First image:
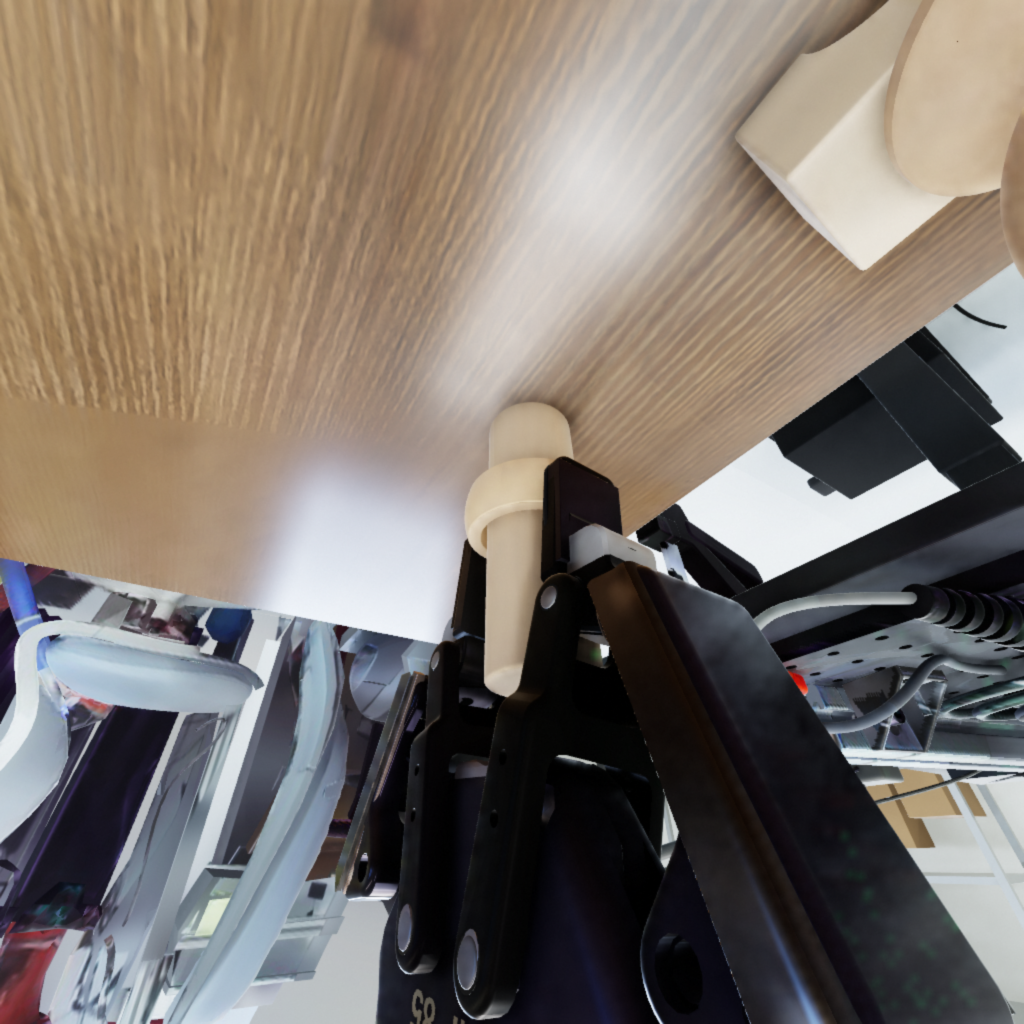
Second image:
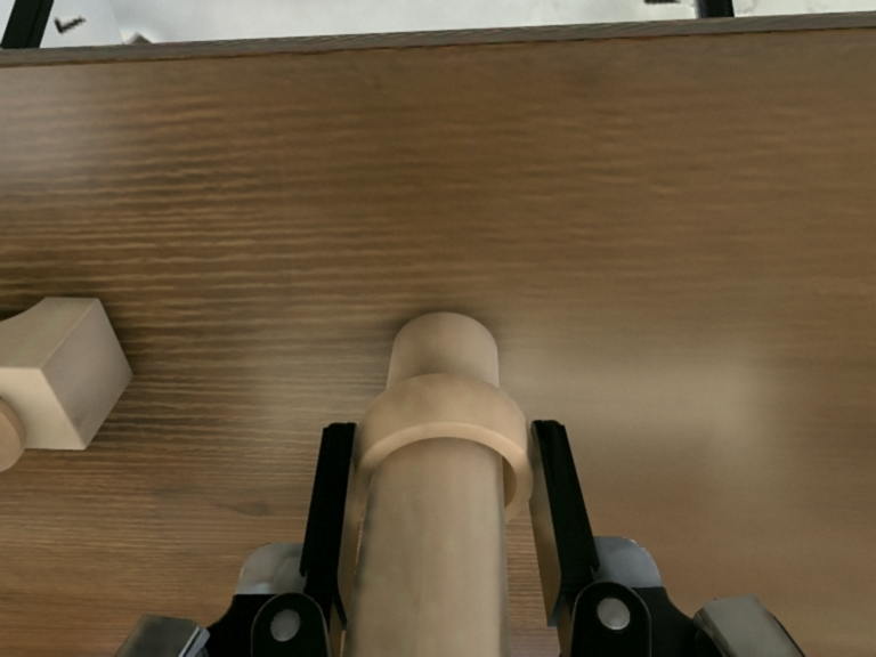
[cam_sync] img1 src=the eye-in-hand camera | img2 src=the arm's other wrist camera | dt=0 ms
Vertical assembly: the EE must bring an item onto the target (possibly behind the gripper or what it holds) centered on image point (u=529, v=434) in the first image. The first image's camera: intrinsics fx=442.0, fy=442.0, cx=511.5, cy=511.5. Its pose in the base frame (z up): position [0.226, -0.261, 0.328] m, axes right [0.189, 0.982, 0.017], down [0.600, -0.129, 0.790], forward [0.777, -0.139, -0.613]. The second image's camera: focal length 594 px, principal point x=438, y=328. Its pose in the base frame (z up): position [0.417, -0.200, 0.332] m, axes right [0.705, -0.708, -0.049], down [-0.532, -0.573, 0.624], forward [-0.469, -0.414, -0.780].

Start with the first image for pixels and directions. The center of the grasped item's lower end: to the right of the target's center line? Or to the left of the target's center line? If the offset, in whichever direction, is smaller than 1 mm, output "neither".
neither
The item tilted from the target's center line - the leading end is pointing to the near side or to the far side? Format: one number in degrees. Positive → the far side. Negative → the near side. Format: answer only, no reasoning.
-4
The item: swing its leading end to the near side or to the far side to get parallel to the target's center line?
far side
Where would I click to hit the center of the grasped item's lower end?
x=531, y=496
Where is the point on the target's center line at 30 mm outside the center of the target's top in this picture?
x=533, y=497
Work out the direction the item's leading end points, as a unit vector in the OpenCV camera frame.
[-0.01, -0.83, 0.55]
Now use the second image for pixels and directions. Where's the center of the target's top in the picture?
x=445, y=353
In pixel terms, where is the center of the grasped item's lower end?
x=442, y=434
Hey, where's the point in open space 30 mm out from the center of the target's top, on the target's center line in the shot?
x=440, y=435
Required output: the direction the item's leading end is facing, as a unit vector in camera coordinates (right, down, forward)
[-0.02, -0.60, 0.80]
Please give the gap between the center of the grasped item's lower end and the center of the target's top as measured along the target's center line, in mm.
29.5 mm
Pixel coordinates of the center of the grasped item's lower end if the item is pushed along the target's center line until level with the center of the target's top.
x=446, y=354
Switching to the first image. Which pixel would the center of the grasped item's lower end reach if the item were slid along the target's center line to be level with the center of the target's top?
x=527, y=435
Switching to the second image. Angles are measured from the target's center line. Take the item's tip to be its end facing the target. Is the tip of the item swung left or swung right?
It's swung left.
